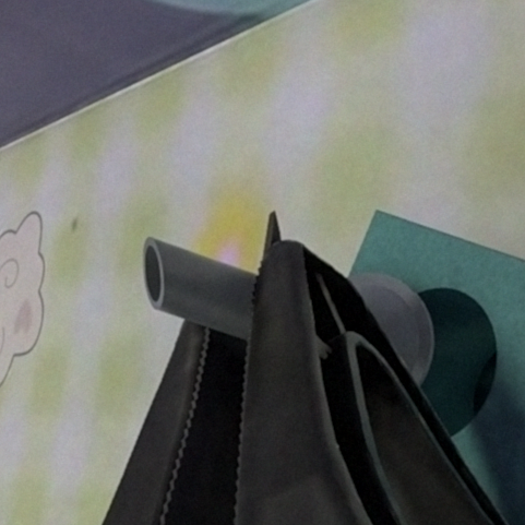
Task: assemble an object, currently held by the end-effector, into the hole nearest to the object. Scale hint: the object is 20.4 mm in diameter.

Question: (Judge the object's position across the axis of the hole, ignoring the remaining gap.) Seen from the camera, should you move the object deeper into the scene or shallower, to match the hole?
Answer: Shallower
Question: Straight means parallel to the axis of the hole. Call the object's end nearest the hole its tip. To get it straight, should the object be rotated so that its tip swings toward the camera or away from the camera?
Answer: Toward the camera
